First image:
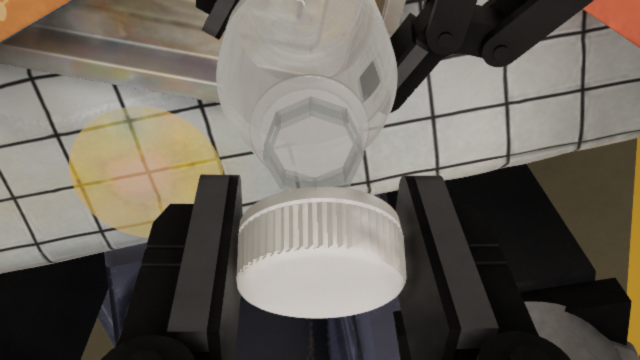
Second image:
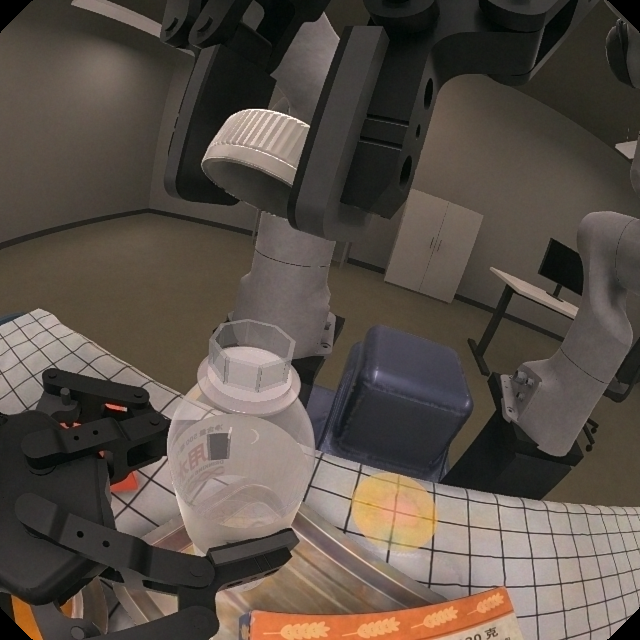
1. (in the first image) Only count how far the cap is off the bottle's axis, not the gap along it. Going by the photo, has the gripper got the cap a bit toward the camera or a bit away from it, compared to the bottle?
A bit toward the camera, 6.5 mm.

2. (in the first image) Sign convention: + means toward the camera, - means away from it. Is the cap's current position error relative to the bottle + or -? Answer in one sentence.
The error is +.

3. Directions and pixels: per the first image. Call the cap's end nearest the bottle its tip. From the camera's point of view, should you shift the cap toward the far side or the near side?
The far side

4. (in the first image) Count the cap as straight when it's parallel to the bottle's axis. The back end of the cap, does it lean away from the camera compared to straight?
Yes
